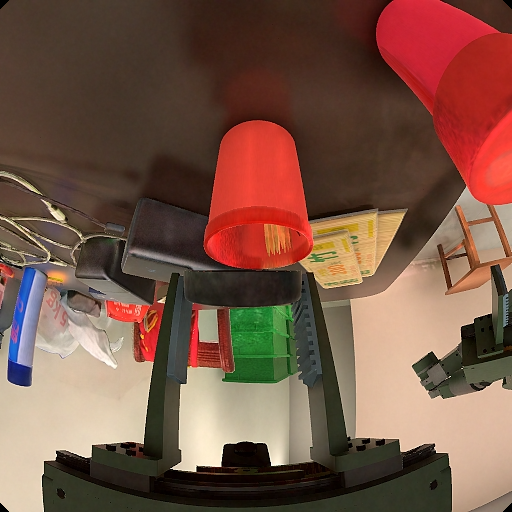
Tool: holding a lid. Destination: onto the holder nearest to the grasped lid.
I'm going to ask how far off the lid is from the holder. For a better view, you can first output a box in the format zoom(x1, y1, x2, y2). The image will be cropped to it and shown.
zoom(100, 100, 360, 360)
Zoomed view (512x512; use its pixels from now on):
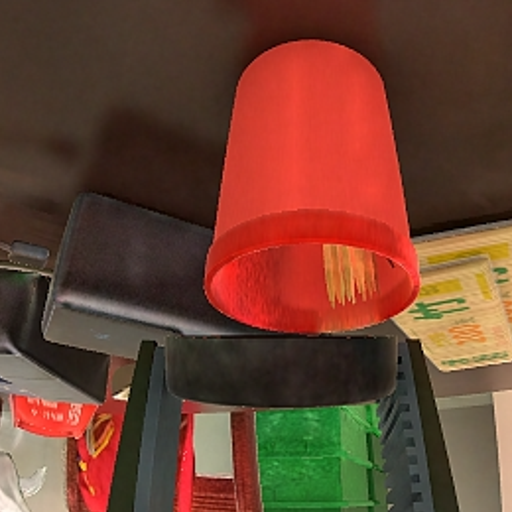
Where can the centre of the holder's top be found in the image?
(312, 296)
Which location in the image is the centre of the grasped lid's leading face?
(281, 336)
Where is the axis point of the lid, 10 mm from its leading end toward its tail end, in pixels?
(281, 380)
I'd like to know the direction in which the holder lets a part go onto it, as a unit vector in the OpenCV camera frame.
[0.00, -0.92, 0.40]
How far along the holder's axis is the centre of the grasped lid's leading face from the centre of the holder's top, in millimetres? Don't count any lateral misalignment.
10 mm
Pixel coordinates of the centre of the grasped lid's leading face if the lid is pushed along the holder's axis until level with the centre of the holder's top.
(281, 297)
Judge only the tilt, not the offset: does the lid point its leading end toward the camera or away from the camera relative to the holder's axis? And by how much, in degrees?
Toward, 20.7 degrees
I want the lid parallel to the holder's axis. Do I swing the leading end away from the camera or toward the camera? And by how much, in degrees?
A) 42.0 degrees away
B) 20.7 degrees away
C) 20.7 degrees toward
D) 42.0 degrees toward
B
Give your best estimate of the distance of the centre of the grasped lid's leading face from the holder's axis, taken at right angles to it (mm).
7 mm
